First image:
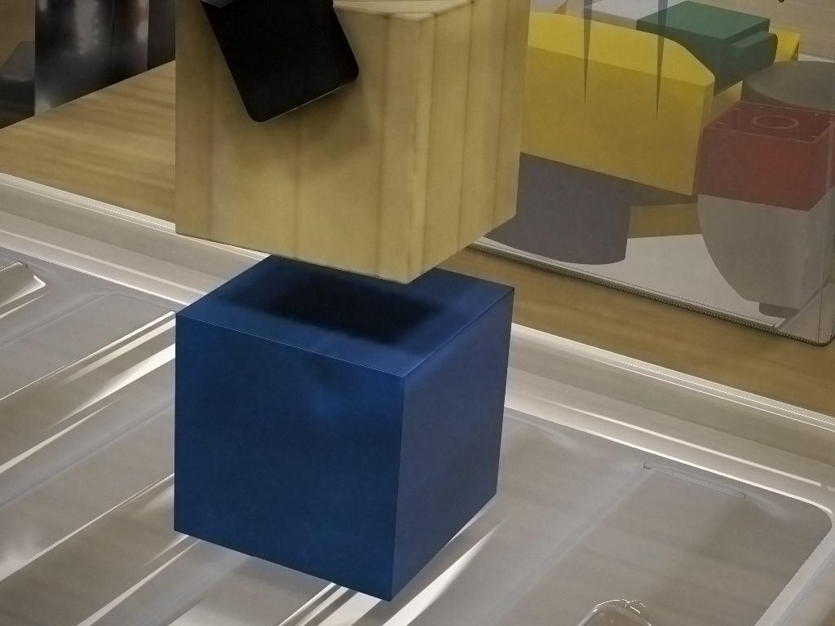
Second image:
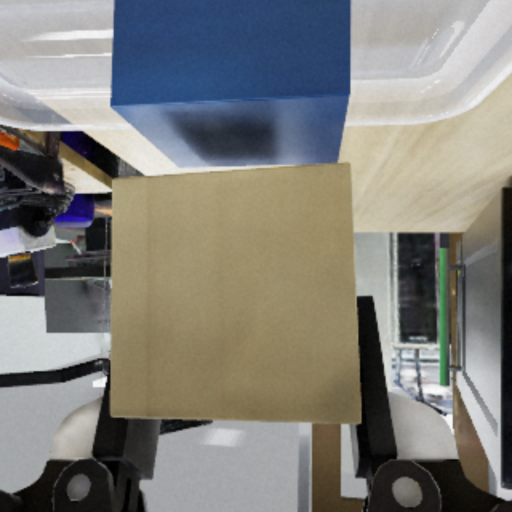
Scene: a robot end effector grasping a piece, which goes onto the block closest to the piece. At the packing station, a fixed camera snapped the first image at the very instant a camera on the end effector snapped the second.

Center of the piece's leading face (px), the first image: (349, 225)
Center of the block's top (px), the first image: (350, 299)
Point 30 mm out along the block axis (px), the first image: (356, 162)
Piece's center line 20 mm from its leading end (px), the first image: (353, 130)
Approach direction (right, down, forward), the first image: [-0.06, 0.91, 0.41]
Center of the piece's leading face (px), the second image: (244, 198)
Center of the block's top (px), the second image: (243, 140)
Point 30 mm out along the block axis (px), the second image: (240, 252)
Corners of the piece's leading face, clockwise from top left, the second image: (110, 177), (351, 160), (337, 213), (180, 221)
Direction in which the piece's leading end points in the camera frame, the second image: [-0.02, -1.00, 0.10]
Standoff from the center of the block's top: 15.9 mm
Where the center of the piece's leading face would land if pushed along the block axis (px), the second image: (245, 138)
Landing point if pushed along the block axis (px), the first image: (346, 296)

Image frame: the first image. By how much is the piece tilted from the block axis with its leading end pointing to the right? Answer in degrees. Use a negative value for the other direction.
1

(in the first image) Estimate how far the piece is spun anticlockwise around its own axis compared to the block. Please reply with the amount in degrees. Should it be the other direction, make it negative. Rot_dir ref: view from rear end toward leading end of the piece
0

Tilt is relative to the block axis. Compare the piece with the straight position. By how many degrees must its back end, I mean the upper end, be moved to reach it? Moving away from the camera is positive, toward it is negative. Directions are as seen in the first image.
-3°

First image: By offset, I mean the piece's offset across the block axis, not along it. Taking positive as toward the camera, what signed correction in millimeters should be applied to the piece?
+1.4 mm

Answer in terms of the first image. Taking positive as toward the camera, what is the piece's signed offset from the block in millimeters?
-1.4 mm

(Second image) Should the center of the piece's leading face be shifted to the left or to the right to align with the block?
Left

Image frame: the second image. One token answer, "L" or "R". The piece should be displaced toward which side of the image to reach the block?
L
